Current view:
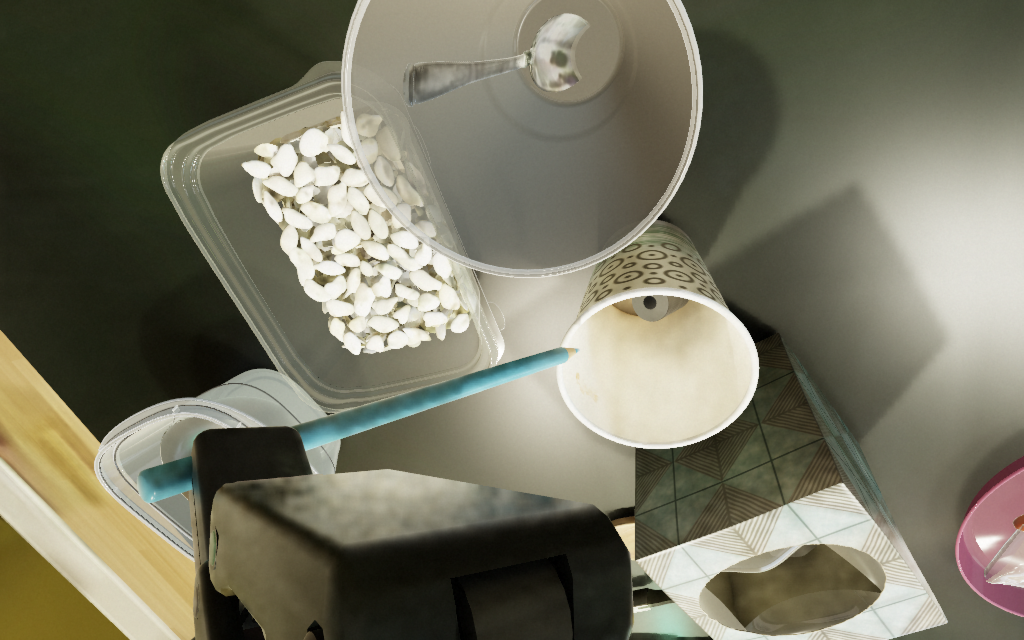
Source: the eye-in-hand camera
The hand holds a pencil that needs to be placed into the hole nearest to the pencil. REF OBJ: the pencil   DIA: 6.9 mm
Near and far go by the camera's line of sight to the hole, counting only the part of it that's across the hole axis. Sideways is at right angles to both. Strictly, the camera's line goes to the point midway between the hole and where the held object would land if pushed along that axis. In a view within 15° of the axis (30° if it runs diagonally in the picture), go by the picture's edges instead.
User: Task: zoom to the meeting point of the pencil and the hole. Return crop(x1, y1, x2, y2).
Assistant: crop(520, 250, 700, 430)
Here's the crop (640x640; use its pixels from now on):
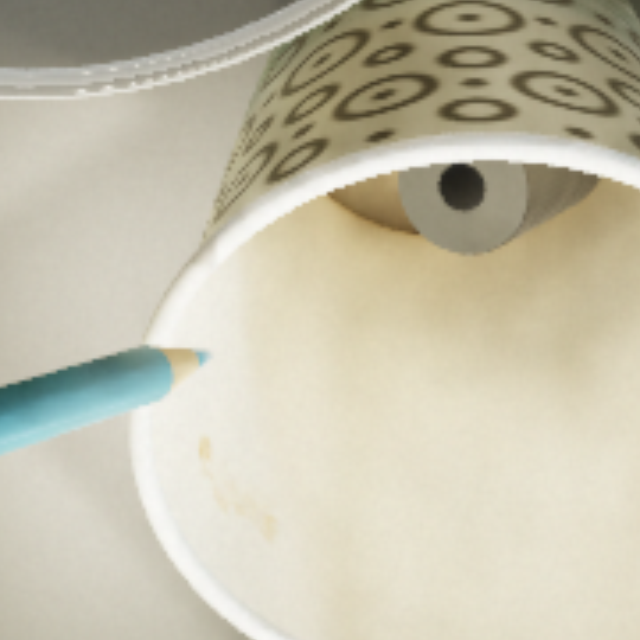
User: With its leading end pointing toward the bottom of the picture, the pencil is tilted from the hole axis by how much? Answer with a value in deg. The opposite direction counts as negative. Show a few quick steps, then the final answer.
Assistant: Leading end at (209, 354)
30 mm back along its center line: (74, 397)
If it were straight, that would be at (72, 425)
The difference has a component of 24.4 px toward the top of the picture
At about 8.97 px/mm, that's 24.4 / 8.97 = 2.7 mm
Its tail end leans asin(2.7 / 30) = 5° that way, so its leading end points toward the bottom of the picture
Final answer: 5
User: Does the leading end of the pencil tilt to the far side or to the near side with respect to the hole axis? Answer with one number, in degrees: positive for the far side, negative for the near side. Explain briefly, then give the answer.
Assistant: If it were straight, the pencil would be seen about 35° from end-on
It's seen about 32° from end-on
Its tail end leans 35 - 32 = 3° to the near side, so its leading end points to the far side
Final answer: 3
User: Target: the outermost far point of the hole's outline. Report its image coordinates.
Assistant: (441, 197)
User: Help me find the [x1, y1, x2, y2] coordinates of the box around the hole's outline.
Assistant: [438, 162, 485, 211]
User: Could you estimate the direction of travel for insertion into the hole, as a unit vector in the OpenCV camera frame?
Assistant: [0.60, -0.23, 0.77]
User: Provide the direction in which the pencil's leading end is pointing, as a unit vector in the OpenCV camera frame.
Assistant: [0.59, -0.12, 0.80]
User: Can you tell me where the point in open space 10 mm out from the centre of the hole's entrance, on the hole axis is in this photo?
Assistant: (433, 201)
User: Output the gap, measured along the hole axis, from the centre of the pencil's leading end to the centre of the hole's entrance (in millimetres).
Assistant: 78.4
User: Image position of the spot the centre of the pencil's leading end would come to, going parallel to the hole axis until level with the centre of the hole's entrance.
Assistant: (473, 217)
